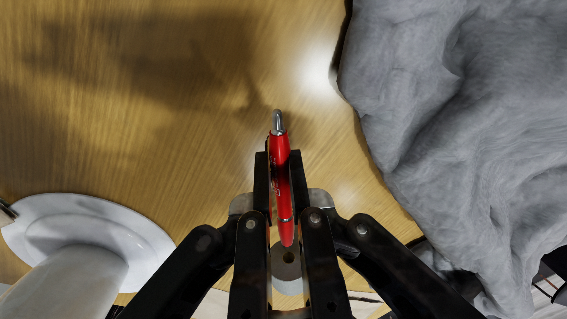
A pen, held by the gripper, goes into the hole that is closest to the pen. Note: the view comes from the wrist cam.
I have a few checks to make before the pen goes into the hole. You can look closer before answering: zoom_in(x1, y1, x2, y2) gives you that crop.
zoom_in(250, 190, 350, 290)
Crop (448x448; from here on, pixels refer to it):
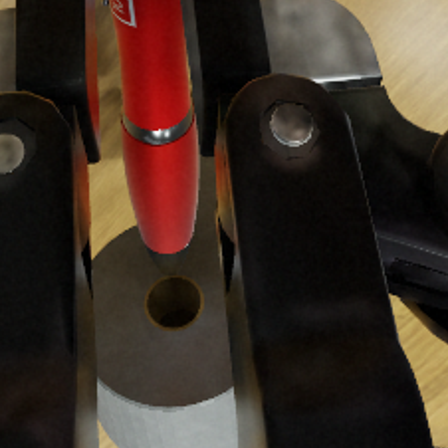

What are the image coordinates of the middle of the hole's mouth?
[173, 302]

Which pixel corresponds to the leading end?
[169, 266]

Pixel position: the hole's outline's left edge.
[147, 307]

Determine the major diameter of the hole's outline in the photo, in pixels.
54

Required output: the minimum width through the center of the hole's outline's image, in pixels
50

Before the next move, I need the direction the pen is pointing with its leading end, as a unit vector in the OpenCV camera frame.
[0.05, 0.78, 0.62]

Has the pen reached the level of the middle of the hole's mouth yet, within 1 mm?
No

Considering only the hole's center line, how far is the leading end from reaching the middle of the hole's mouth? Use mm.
4.6 mm

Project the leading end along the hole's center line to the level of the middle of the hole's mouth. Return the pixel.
[172, 280]

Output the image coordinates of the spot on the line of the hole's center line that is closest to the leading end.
[171, 288]

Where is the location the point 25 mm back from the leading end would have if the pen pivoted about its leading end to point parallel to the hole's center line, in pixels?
[155, 185]

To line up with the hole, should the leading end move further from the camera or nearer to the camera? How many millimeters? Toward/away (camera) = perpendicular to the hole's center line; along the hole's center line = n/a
4.7 mm nearer

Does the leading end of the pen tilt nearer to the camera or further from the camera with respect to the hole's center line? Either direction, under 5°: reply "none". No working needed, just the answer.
Further

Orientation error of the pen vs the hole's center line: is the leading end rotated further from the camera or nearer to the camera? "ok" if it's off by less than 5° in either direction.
Further

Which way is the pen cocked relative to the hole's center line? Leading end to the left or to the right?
Left

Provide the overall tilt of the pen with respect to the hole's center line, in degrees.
8
